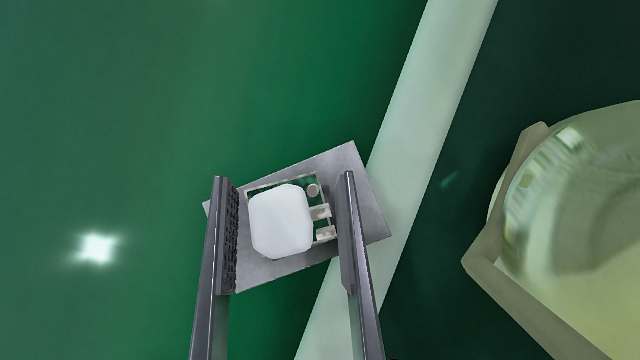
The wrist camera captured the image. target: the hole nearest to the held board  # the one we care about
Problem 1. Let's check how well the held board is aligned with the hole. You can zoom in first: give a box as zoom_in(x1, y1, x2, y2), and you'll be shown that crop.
zoom_in(230, 150, 390, 310)
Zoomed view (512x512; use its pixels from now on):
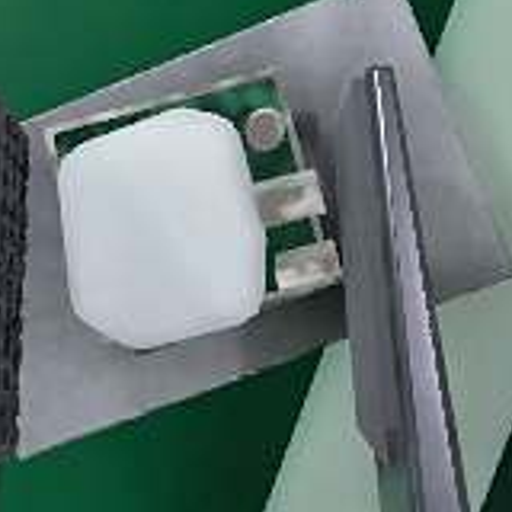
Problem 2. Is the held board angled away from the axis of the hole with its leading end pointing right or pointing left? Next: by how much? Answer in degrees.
left, 6.4°
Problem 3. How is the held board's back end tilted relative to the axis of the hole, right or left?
right
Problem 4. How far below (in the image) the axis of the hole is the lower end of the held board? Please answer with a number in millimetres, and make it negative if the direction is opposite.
-3
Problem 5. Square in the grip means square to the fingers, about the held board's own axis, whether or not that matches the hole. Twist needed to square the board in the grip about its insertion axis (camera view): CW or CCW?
CW
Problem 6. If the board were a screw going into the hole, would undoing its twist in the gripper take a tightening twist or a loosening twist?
It would take a tightening twist of 13.0 degrees.
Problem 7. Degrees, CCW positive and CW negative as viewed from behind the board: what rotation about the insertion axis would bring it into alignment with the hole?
7.4°
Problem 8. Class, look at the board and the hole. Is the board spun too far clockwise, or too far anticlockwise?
clockwise
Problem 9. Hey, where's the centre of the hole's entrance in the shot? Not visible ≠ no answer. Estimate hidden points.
(206, 214)
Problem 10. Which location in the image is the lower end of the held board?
(194, 203)
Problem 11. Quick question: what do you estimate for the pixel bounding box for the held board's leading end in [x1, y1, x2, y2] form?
[45, 64, 343, 340]
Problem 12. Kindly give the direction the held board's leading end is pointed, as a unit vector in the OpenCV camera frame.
[0.00, -0.05, 1.00]
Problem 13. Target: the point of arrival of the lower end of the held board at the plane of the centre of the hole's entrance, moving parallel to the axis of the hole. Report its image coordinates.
(205, 197)
